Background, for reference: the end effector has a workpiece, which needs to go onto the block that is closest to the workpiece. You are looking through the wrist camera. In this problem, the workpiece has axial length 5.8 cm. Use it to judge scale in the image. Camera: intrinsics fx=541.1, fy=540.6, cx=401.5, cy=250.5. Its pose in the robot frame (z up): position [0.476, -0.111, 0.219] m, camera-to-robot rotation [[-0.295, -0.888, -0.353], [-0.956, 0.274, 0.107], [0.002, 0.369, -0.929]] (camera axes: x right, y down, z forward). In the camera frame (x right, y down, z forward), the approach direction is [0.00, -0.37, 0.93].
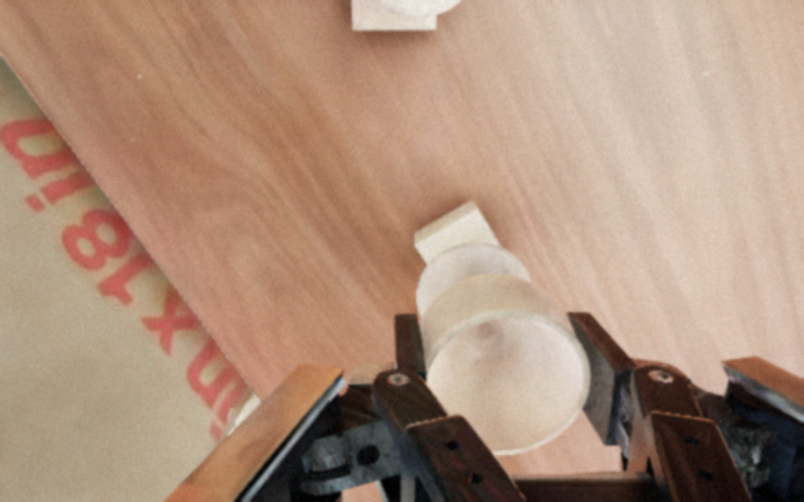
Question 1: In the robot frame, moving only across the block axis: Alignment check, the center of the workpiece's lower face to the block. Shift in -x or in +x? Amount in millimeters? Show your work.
Move right ≈ 0.1 mm, along [-0.01, -1.00, 0.00]
Move away from the camera ≈ -4.6 mm, along [-1.00, 0.01, 0.00]
x: 0.1 × -0.01 + -4.6 × -1.0 = 4.6 mm
Answer: +x, 4.6 mm
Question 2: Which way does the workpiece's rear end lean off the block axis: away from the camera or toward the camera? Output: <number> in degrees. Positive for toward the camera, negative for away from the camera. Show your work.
If it were straight, the workpiece would be seen about 27° from end-on
It's seen about 28° from end-on
Its rear end leans 28 - 27 = 1° away from the camera, so its leading end points toward the camera
Answer: -1
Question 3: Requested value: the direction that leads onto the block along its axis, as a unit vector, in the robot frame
[0.00, 0.00, -1.00]
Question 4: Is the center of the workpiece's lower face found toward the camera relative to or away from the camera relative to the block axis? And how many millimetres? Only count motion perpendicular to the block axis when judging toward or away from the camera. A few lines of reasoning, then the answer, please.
Leading end at (472, 293), block at (462, 256)
Gap along the axis ≈ 24.8 mm
Pushed straight on, it lands at (465, 266)
Its miss has a component of 10.5 px away from the camera
Scale that way ≈ 2.25 px/mm
Offset = 10.5 / 2.25 = 4.7 mm
Answer: Away, 4.7 mm
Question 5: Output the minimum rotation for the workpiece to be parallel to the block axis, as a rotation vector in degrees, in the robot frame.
[-1, 0, 0]
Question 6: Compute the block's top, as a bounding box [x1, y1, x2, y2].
[413, 208, 511, 300]
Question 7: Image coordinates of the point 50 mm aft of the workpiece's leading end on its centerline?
(499, 372)
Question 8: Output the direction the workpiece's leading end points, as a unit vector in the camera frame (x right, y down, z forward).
[-0.03, -0.37, 0.93]
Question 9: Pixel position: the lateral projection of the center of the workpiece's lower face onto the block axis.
(470, 282)
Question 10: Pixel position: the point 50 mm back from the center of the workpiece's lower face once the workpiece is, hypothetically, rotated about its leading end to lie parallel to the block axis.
(495, 372)
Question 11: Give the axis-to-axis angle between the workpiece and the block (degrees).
2°
